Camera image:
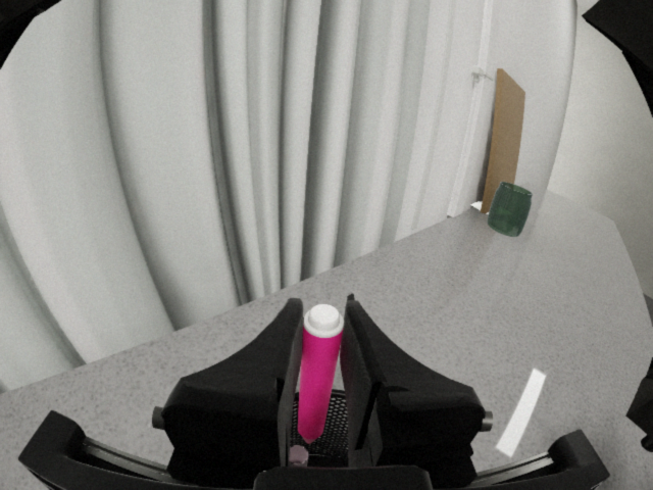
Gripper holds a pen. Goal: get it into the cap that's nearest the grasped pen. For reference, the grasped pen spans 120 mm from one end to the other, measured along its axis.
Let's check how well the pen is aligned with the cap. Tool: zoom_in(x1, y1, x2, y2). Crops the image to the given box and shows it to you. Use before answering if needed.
zoom_in(250, 380, 360, 490)
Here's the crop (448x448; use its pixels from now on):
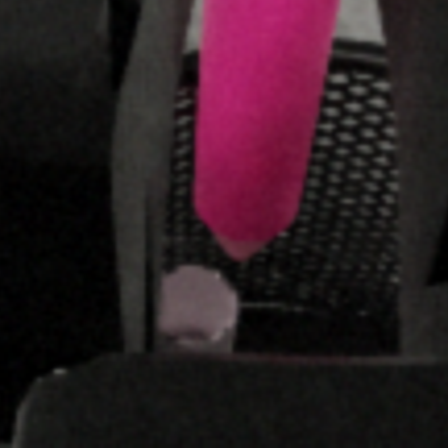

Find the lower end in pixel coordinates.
[239, 253]

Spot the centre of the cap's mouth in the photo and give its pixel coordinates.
[191, 304]

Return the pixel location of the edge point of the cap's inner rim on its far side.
[196, 269]

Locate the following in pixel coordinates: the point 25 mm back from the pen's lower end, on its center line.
[247, 191]

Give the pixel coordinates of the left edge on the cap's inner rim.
[150, 299]

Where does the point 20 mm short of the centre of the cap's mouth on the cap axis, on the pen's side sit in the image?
[195, 263]

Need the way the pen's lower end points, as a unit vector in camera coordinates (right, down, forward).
[-0.09, 0.87, 0.48]

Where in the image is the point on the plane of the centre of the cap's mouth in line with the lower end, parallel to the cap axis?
[233, 290]

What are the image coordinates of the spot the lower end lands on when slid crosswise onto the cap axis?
[194, 269]

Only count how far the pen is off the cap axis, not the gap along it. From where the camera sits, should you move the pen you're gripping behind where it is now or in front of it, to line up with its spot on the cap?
In front

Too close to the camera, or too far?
Too far.

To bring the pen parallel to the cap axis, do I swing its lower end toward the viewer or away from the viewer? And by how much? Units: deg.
0°

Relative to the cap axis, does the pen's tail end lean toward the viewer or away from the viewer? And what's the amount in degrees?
0°

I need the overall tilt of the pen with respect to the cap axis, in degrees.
1
